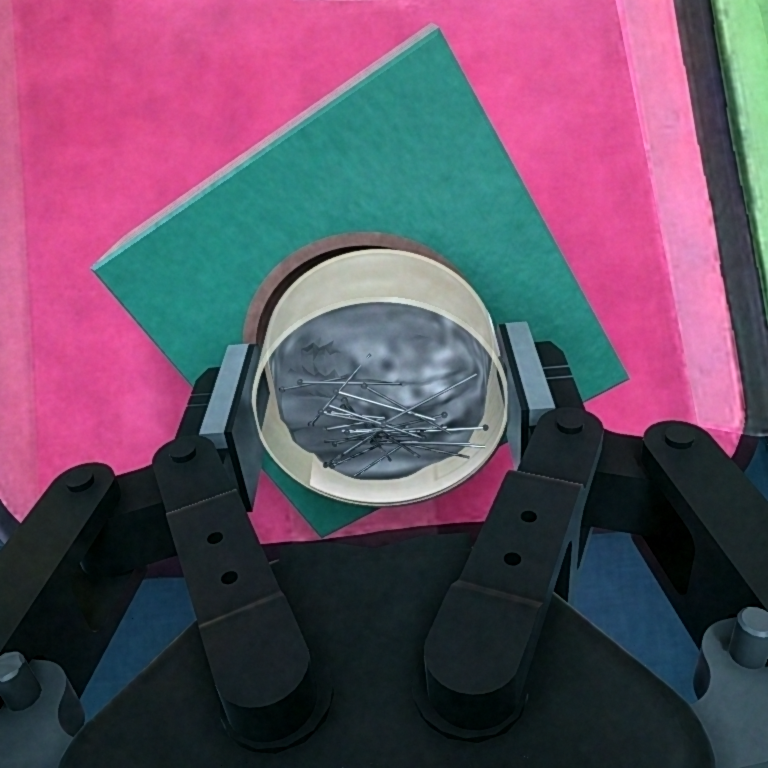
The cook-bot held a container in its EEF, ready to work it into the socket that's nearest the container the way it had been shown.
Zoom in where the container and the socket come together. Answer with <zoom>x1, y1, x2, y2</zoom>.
<zoom>210, 170, 610, 570</zoom>
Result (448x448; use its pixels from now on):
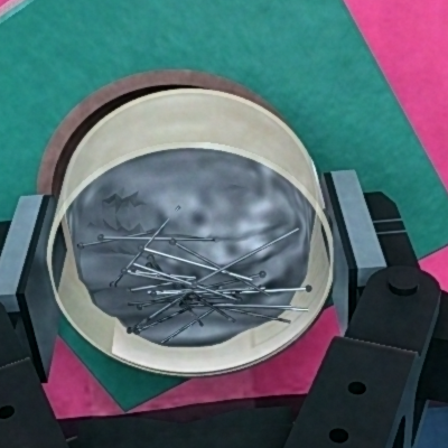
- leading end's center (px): [191, 206]
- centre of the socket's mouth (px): [175, 204]
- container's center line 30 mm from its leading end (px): [191, 286]
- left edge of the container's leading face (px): [62, 203]
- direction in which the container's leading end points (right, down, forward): [0.00, -0.56, 0.83]

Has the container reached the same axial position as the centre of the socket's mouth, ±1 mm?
no
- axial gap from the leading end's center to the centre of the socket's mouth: 12.1 mm
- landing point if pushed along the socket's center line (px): [191, 185]
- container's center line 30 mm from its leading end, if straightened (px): [191, 272]

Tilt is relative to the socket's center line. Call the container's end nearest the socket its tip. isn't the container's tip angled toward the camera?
yes

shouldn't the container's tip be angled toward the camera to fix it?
no

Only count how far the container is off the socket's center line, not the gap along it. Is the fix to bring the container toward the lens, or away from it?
Away from the lens, 5.3 mm.

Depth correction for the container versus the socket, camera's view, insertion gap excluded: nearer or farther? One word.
farther

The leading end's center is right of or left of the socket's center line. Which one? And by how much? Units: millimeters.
right, 3.7 mm

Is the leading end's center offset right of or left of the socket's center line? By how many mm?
right, 3.7 mm
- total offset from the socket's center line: 6.5 mm
